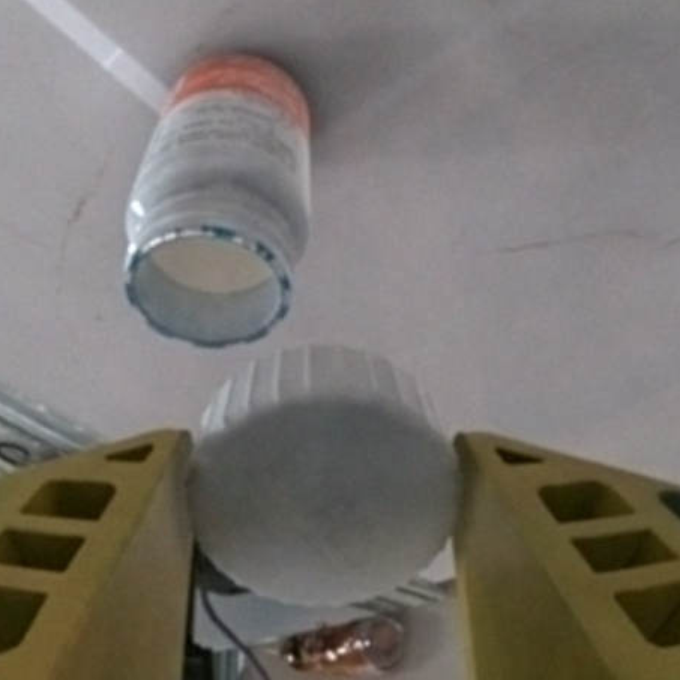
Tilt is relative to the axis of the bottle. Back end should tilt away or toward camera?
away

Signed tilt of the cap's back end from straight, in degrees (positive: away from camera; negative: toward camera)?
-27.0°

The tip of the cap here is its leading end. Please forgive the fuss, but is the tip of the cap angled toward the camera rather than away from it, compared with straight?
No

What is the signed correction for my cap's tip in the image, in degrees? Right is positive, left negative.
-2.9°

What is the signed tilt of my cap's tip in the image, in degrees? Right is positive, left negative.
2.9°

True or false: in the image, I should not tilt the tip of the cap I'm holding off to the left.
False

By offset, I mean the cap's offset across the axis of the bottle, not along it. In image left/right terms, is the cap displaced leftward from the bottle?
No

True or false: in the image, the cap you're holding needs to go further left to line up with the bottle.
True
